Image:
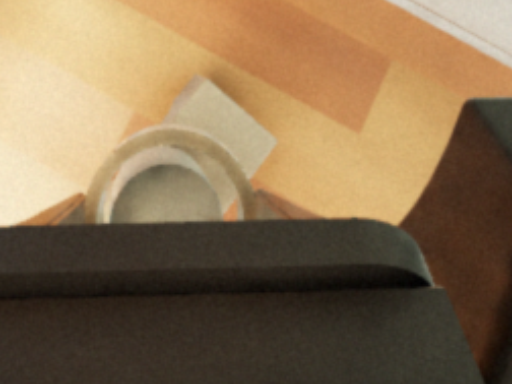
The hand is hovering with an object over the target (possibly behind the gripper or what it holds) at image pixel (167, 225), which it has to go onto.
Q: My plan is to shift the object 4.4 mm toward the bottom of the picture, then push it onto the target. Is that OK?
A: No. Swing the object's rear end 4° to the right and 3° toward the bottom of the picture, pivoting on its leading end. Then make that move, and push it straight on.
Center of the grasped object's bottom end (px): (170, 209)
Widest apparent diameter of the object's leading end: 178 px
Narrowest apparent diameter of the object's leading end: 162 px
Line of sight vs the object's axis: 11°
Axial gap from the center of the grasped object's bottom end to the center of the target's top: 3.4 mm
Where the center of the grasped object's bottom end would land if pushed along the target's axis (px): (169, 205)
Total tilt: 5°
